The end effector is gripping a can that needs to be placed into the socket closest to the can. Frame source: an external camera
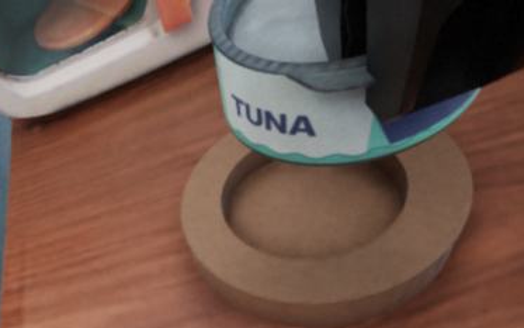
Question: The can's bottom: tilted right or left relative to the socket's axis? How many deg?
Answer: 0°
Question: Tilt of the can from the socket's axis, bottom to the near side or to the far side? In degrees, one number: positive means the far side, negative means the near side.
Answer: 0
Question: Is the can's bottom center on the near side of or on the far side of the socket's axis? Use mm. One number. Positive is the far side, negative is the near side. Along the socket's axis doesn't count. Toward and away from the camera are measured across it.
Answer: -7.0
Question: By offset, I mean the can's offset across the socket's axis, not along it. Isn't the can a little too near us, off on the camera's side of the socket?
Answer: Yes
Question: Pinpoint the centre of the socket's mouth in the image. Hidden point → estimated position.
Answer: [306, 189]
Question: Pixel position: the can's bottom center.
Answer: [338, 84]
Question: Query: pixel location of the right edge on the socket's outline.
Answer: [408, 182]
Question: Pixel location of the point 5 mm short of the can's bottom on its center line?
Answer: [340, 70]
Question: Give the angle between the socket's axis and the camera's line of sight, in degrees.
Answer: 39°
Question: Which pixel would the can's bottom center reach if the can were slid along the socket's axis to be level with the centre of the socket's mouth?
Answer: [329, 201]
